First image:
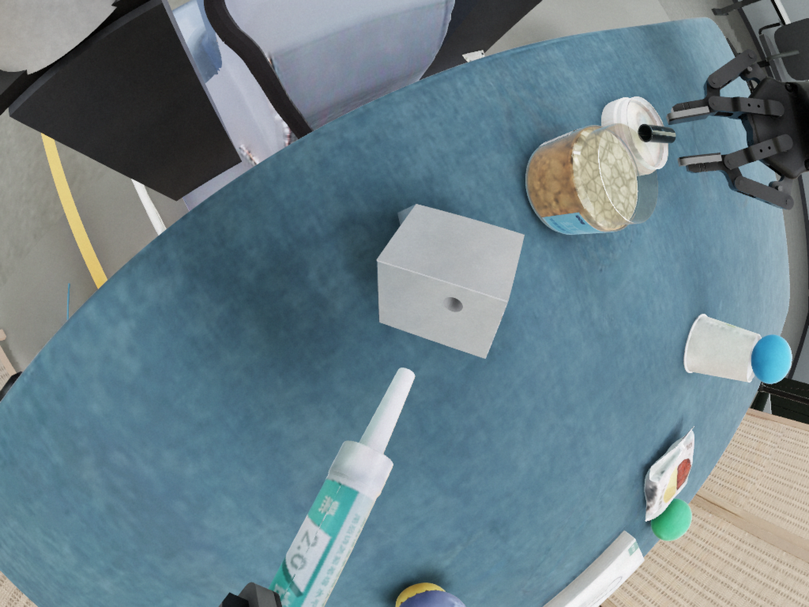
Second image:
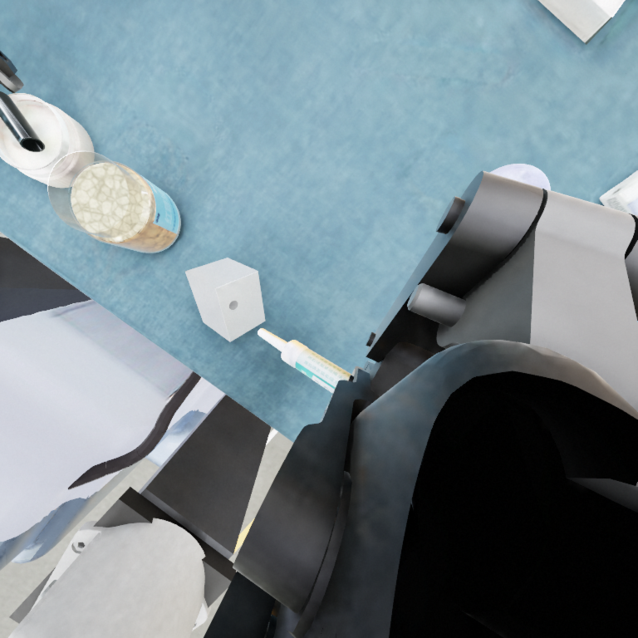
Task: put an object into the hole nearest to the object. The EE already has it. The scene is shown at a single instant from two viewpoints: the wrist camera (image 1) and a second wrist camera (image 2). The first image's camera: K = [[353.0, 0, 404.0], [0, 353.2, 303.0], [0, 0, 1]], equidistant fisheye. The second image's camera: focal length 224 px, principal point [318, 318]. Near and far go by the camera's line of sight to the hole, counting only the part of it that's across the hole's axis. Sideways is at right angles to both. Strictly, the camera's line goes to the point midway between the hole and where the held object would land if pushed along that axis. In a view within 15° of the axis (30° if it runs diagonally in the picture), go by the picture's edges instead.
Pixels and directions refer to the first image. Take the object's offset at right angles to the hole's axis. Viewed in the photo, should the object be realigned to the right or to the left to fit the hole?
Right

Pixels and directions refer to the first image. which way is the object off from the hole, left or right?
left

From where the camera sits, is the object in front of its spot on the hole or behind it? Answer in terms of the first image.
in front

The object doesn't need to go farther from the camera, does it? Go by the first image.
Yes, it does.
